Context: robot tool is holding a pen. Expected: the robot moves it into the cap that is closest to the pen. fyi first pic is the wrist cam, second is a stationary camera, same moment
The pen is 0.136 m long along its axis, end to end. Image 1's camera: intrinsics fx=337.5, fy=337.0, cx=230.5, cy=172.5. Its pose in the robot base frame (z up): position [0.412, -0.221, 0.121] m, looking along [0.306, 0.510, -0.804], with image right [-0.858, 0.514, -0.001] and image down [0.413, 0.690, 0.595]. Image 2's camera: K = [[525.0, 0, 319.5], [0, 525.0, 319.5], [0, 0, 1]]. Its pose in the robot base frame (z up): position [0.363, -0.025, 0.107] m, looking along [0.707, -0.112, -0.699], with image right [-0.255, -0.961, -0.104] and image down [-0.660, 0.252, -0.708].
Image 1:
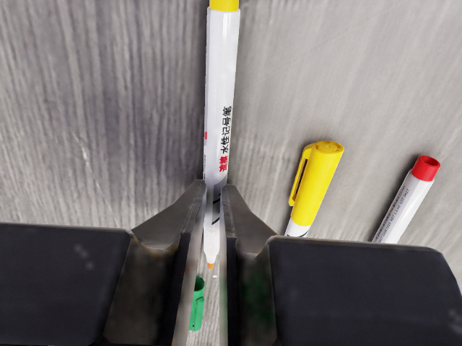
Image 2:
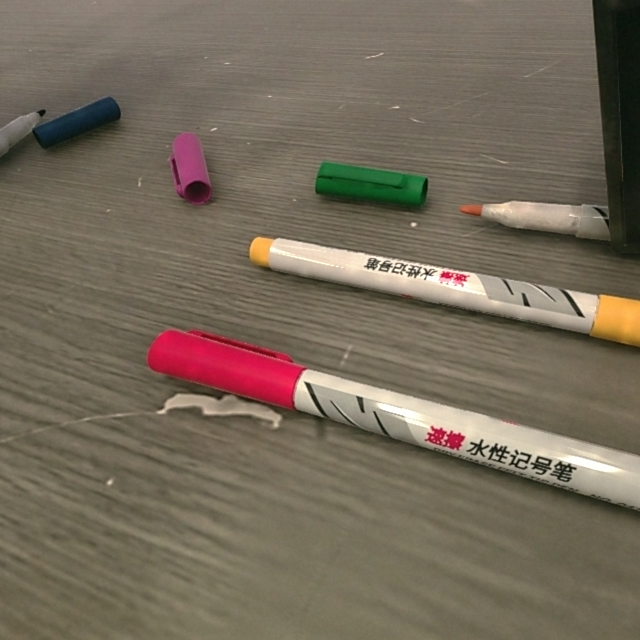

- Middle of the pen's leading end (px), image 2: (459, 208)
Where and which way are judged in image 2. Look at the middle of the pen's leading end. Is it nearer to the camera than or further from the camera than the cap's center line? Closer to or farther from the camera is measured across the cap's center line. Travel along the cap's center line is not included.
Nearer
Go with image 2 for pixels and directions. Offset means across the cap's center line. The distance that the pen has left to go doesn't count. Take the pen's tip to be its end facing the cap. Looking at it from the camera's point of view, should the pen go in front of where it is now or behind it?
behind
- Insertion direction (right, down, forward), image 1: [-0.13, 0.80, 0.58]
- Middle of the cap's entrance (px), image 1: (195, 283)
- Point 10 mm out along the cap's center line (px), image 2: (453, 196)
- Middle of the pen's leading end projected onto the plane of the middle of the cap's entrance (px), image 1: (208, 284)
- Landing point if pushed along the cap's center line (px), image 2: (418, 202)
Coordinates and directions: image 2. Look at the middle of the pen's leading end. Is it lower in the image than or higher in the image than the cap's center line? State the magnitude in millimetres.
3.8 mm lower
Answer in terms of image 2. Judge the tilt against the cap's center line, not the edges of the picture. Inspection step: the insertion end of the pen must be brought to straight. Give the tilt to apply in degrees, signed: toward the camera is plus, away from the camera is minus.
-3°
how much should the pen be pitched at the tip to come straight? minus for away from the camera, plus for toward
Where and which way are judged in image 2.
-3°
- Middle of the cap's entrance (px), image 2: (424, 192)
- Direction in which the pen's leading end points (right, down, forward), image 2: [-0.93, -0.17, 0.32]
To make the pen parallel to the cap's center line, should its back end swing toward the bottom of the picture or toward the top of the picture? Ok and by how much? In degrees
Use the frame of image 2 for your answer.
3° down
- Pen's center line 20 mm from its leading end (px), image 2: (523, 215)
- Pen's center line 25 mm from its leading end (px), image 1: (212, 237)
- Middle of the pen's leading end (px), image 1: (210, 269)
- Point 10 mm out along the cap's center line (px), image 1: (196, 272)
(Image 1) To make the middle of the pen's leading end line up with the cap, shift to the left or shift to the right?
Left
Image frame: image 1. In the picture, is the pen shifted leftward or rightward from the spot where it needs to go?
It's shifted rightward.
